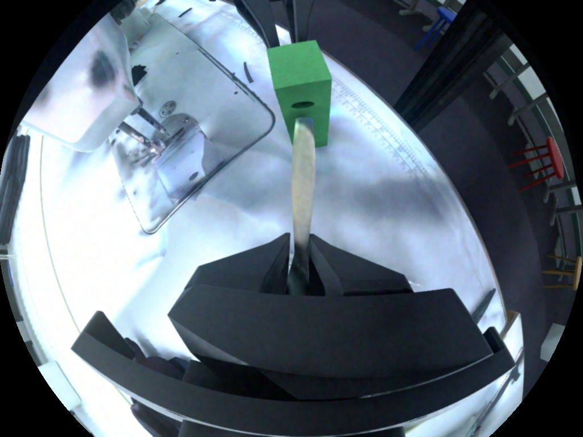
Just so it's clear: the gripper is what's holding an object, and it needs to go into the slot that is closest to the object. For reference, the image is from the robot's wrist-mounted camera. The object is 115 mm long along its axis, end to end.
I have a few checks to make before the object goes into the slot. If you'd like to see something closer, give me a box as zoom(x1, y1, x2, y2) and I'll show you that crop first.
zoom(240, 80, 370, 210)
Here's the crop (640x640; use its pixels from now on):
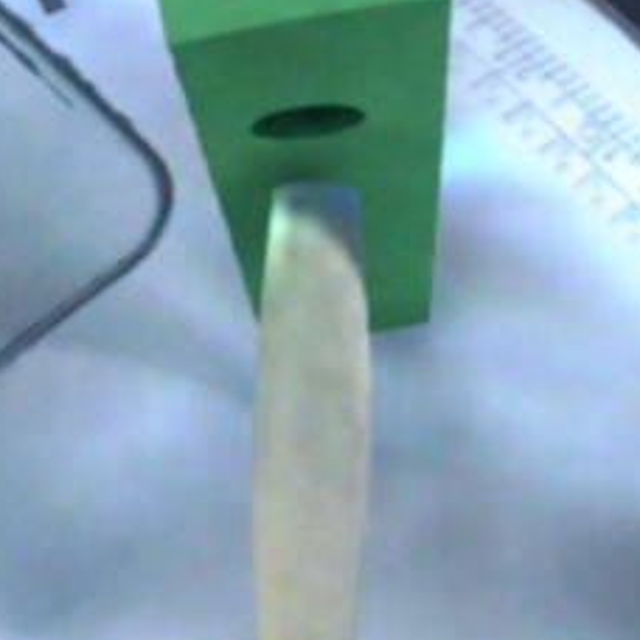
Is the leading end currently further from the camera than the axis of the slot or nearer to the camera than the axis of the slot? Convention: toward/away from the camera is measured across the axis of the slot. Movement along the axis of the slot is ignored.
further
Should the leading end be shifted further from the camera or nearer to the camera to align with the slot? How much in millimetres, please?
7.3 mm nearer
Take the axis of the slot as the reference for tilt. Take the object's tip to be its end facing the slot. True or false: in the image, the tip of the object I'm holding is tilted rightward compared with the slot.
True
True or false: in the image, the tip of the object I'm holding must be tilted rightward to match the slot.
False
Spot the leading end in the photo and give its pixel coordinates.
(315, 191)
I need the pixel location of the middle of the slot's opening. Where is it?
(308, 122)
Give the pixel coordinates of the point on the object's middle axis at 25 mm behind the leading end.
(312, 379)
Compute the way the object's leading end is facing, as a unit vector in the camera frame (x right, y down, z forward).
[0.03, -1.00, 0.07]
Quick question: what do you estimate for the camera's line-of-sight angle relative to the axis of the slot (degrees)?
54
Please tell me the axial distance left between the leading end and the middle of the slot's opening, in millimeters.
5.3
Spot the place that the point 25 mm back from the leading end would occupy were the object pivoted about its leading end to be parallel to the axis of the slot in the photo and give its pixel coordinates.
(357, 375)
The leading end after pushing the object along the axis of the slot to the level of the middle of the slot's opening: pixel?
(307, 157)
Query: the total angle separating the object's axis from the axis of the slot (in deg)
12
